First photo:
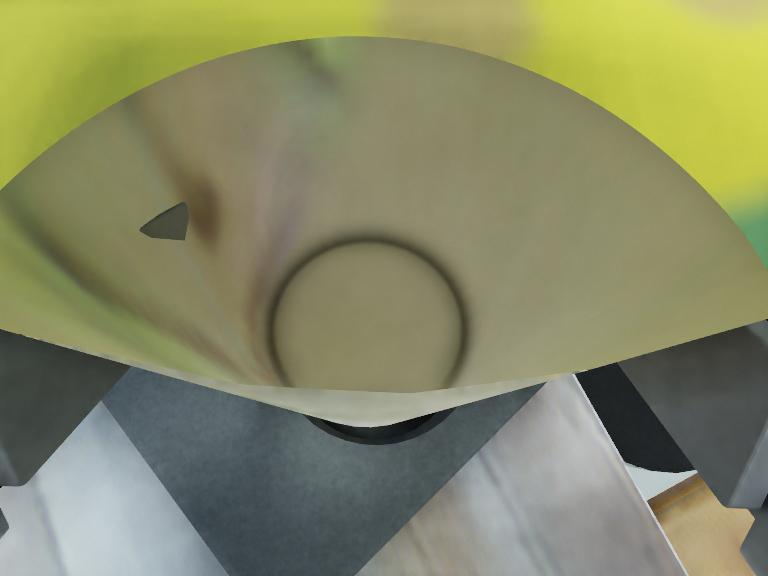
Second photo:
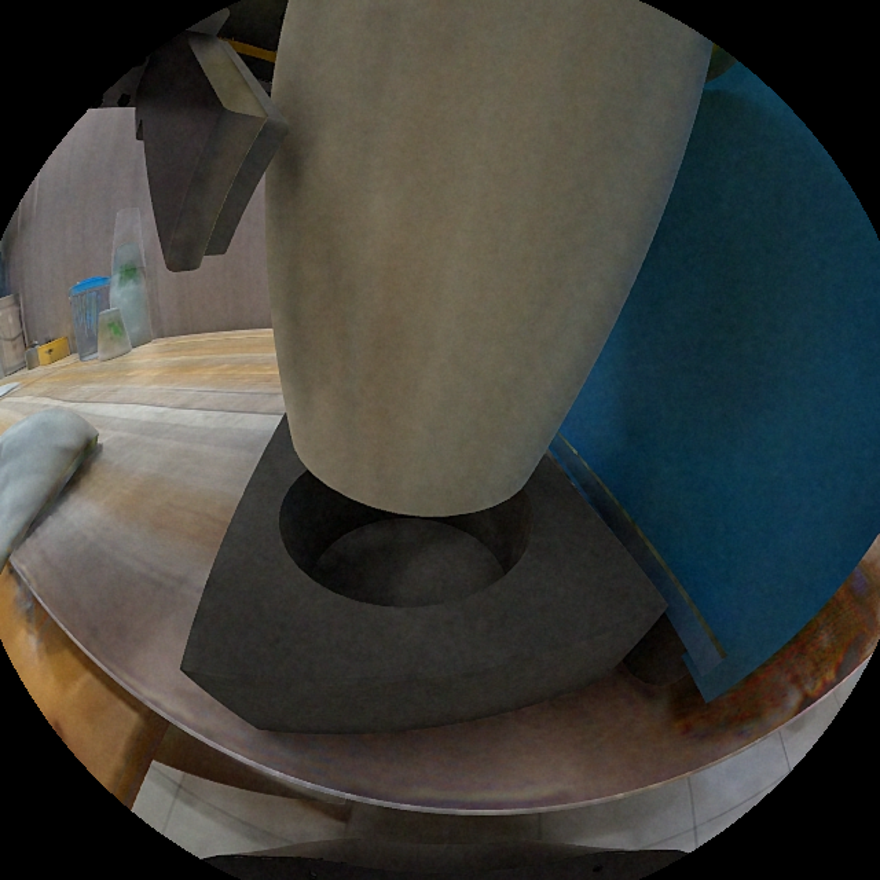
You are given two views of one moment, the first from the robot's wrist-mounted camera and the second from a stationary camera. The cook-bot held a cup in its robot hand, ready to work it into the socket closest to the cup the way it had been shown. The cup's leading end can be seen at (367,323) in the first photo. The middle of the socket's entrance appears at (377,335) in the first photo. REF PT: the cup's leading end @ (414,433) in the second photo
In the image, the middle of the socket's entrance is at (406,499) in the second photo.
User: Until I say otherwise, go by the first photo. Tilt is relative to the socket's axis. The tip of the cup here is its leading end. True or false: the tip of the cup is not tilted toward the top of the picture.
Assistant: True

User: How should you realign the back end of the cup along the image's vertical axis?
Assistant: Tilt it down

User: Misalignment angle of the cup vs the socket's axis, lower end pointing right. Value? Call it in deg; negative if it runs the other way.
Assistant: 0
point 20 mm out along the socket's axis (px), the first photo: (378,322)
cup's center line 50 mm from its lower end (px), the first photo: (369,221)
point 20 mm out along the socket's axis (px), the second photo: (405,426)
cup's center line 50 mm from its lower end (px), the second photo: (459,200)
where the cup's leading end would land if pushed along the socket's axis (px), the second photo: (413,494)
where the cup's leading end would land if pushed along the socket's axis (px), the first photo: (367,334)
